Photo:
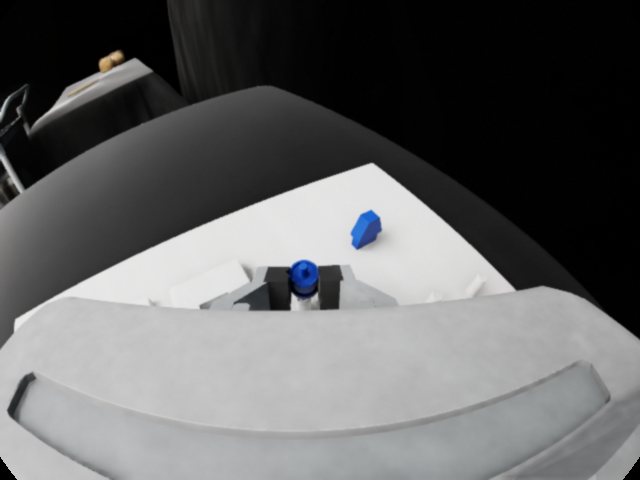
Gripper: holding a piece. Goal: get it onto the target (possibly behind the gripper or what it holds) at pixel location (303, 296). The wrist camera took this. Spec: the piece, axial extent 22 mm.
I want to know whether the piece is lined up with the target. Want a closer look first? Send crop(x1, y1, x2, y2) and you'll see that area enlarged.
crop(250, 220, 350, 320)
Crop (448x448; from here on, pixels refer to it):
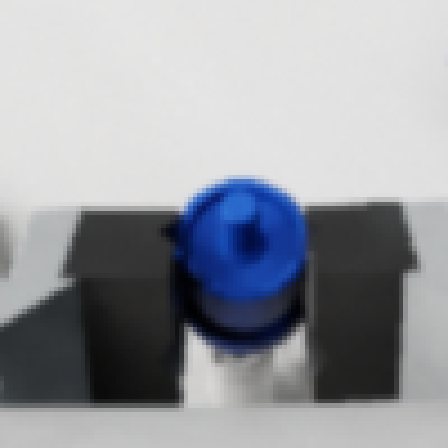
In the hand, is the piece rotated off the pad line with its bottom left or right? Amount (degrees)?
left, 0.1 degrees
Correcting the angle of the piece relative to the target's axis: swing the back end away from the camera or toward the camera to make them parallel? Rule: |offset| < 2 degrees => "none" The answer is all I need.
away
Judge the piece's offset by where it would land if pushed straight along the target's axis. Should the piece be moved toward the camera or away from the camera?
away from the camera
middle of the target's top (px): (239, 344)
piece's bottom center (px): (244, 293)
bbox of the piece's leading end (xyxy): [178, 233, 311, 356]
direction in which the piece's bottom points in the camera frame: [-0.03, 0.53, 0.85]
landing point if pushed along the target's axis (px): (245, 360)
